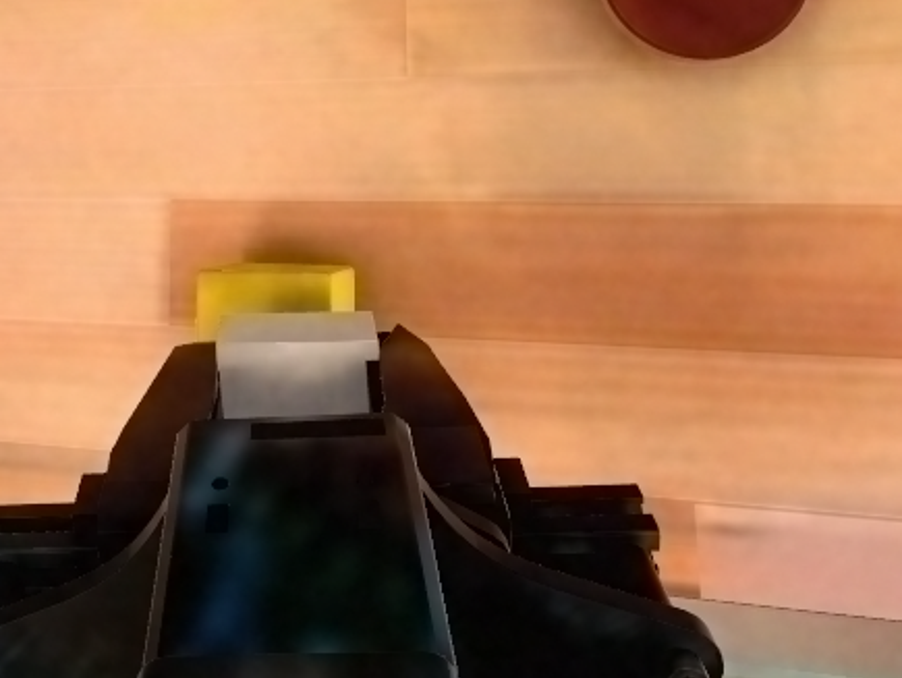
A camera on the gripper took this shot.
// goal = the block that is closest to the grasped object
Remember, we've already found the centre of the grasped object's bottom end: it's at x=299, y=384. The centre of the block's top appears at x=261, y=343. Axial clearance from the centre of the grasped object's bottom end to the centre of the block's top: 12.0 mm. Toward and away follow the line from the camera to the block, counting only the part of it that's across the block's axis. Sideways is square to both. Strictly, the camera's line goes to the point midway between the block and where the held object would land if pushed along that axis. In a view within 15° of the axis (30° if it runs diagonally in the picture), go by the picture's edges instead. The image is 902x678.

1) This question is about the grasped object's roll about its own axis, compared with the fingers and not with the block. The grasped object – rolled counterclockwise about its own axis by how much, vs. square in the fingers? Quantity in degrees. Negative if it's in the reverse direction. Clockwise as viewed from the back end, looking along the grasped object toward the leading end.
-2
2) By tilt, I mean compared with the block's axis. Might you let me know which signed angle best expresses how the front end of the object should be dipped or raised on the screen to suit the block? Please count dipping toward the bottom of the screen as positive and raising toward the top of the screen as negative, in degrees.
+20°
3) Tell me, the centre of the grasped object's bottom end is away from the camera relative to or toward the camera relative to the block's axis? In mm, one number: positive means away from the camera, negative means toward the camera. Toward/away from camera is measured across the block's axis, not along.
-6.0
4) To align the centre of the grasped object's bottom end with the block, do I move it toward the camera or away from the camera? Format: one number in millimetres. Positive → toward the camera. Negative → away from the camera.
-6.0
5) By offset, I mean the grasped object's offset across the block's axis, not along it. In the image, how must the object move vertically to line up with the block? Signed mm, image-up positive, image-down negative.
+10.4 mm
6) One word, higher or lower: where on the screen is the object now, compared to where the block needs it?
lower
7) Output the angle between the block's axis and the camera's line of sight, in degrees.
16°
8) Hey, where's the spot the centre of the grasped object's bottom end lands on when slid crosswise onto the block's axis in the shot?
x=246, y=350
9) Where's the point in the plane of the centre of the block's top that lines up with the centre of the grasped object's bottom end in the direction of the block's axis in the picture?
x=311, y=375
